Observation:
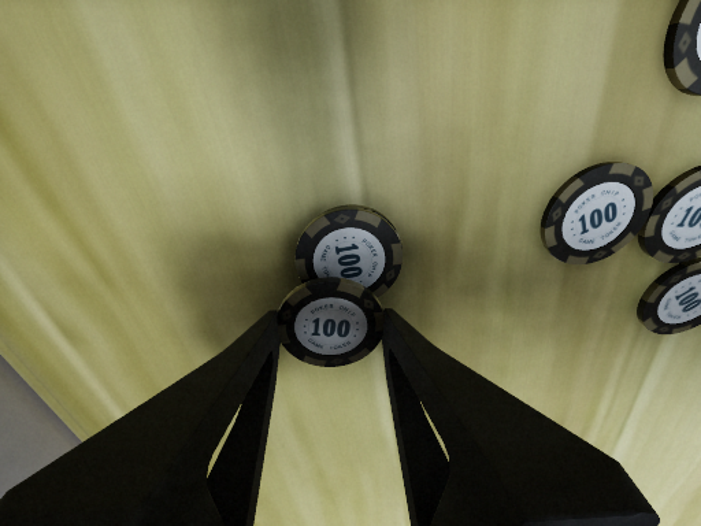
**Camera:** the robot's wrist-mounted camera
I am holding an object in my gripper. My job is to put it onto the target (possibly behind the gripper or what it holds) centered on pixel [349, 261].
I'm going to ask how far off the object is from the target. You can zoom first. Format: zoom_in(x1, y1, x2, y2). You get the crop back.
zoom_in(190, 60, 520, 390)
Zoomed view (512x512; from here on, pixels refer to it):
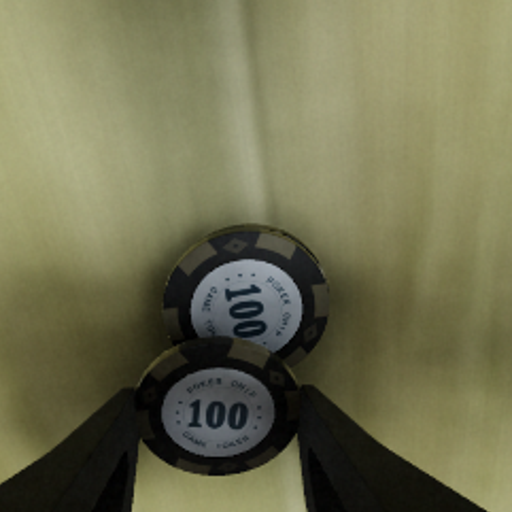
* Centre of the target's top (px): (246, 312)
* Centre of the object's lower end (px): (218, 406)
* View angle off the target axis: 27.2 deg
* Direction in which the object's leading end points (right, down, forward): [-0.06, -0.47, 0.88]
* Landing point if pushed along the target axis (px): (218, 386)
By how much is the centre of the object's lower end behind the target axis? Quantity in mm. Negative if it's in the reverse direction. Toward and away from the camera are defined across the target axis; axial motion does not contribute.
21.0
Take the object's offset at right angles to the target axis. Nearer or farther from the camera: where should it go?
nearer
